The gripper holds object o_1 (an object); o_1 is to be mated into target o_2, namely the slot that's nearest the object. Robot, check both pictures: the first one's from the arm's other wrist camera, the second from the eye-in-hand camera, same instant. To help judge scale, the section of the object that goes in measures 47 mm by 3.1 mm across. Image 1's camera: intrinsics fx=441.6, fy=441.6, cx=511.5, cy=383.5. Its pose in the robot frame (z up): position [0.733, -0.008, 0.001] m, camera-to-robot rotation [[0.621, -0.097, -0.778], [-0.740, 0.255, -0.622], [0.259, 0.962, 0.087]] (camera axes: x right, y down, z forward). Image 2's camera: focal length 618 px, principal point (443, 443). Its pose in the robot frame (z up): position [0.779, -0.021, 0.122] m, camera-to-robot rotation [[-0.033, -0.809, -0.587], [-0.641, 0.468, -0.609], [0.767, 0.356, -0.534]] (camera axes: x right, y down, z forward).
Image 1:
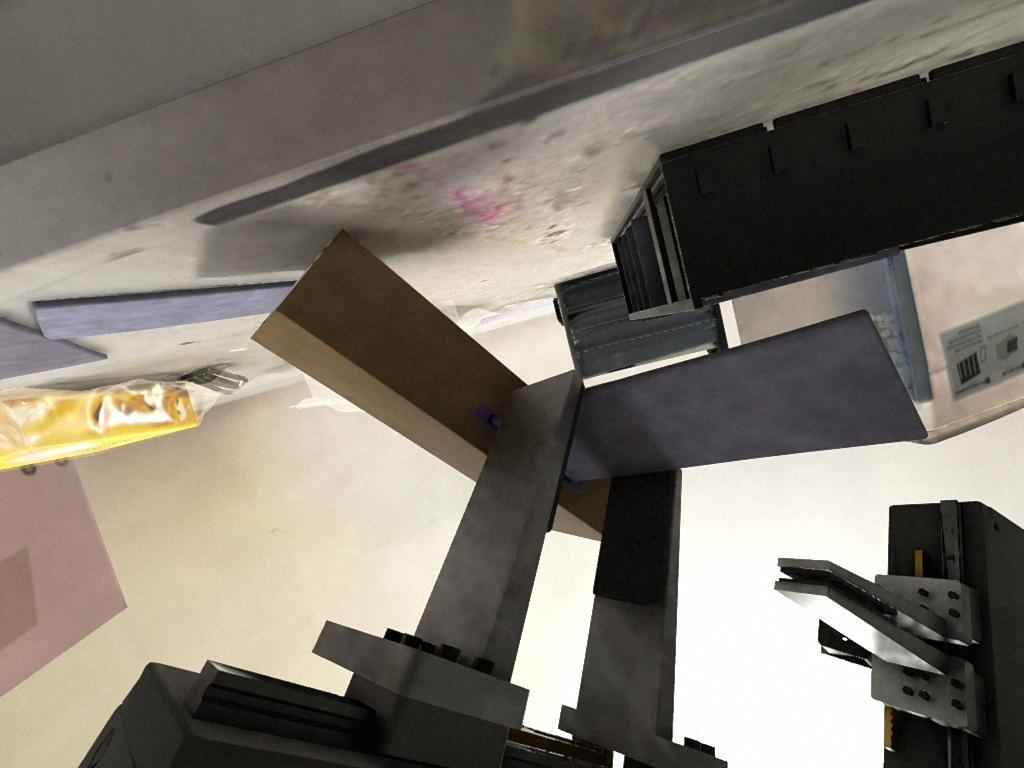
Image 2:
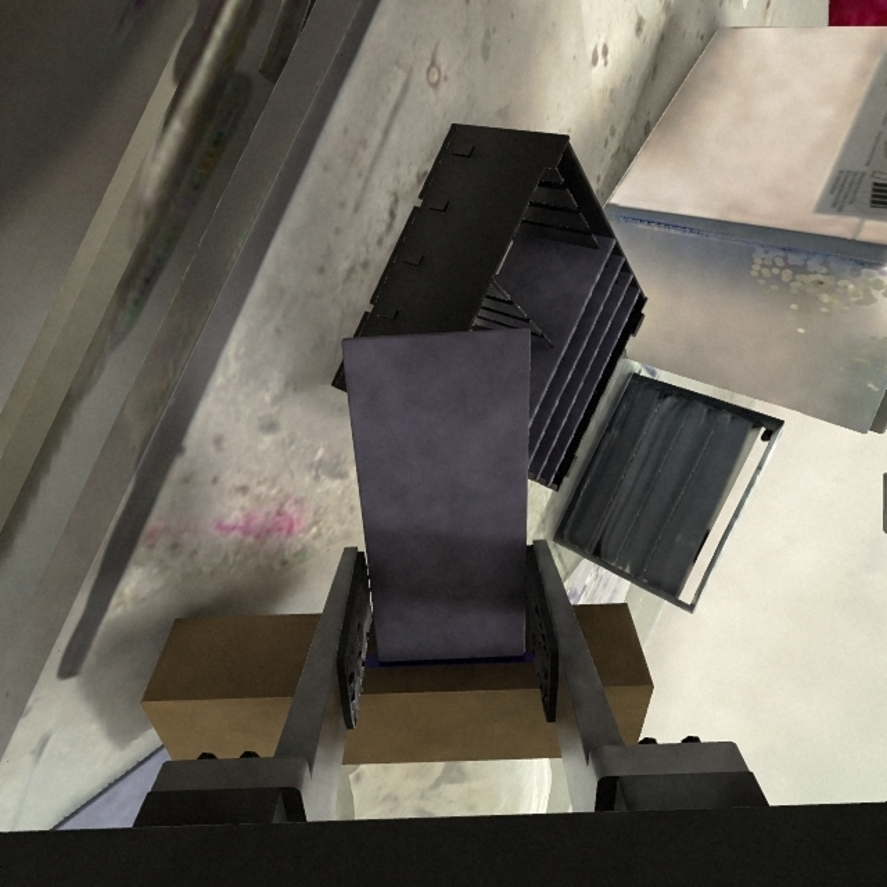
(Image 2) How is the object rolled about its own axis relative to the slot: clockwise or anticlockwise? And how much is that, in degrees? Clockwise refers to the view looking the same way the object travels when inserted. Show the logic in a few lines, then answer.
Across its leading end, its midline runs from (379, 660) to (523, 653)
Matched to the slot, that would run from (379, 659) to (523, 654)
So it's rolled about 1° anticlockwise
So: 1° anticlockwise

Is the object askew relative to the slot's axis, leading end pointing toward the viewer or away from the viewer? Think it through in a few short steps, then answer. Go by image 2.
If it were straight, the object would be seen about 35° from end-on
It's seen about 45° from end-on
Its rear end leans 45 - 35 = 10° away from the viewer, so its leading end points toward the viewer
So: toward

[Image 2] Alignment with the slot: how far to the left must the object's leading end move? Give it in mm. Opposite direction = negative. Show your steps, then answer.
Leading end at (451, 656), slot at (451, 658)
Gap along the axis ≈ 0.8 mm
Pushed straight in, it lands at (451, 658)
Its miss has a component of 0.0 px to the left
Scale that way ≈ 3.09 px/mm
Offset = 0.0 / 3.09 = 0.0 mm
So: 0.0

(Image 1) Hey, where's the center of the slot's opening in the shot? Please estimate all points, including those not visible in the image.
(533, 450)

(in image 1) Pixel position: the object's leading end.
(535, 450)

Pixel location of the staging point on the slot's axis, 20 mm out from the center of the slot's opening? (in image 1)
(572, 452)

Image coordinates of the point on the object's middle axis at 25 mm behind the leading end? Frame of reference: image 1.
(588, 440)

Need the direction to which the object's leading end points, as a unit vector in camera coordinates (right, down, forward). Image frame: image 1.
[-0.68, 0.24, 0.70]

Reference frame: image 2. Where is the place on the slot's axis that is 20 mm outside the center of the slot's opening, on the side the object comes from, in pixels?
(450, 618)

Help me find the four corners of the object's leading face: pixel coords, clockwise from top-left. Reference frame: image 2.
(380, 657), (522, 650), (524, 656), (379, 663)

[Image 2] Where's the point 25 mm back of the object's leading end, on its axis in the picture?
(448, 595)

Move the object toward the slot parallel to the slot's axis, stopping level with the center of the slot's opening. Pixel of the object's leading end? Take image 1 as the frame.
(533, 450)

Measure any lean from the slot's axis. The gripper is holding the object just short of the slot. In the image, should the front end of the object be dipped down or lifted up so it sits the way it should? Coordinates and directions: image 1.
up

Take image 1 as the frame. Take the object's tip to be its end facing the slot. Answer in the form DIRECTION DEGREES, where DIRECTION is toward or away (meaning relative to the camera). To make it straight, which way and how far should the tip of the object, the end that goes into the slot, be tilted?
away 4

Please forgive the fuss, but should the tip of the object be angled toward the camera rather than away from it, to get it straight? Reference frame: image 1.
No
